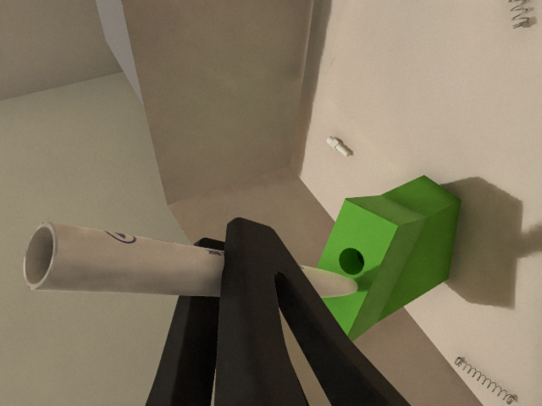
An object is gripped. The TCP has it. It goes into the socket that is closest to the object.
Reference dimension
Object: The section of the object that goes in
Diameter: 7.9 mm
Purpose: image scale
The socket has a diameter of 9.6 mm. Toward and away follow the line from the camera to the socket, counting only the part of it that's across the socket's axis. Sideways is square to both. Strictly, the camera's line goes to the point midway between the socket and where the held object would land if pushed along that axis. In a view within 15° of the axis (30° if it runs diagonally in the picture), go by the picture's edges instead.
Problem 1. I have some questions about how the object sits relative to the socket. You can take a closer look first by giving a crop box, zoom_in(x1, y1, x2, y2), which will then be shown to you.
zoom_in(280, 210, 420, 350)
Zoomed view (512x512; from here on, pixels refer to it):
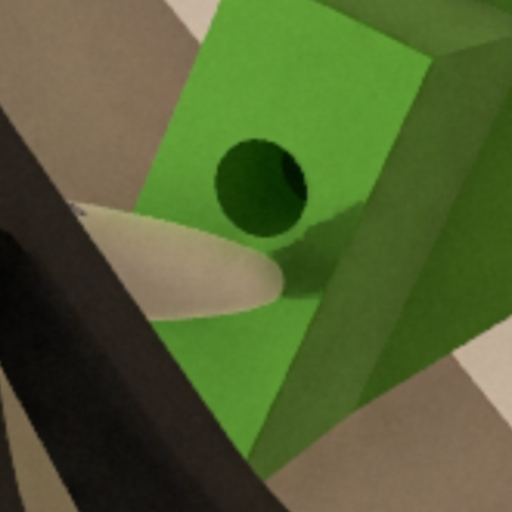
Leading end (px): [263, 280]
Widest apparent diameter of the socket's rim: 101 px
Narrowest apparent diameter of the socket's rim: 89 px
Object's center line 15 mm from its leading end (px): [188, 273]
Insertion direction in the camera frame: [0.58, -0.05, 0.81]
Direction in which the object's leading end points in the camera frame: [0.60, 0.21, 0.77]
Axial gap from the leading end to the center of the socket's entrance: 2 mm
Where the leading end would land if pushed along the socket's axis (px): [270, 277]
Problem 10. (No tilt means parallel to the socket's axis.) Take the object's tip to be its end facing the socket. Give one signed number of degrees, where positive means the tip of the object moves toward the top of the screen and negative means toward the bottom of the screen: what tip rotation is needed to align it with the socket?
14
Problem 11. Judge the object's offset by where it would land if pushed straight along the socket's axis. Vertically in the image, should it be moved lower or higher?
Higher
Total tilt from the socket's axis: 15°
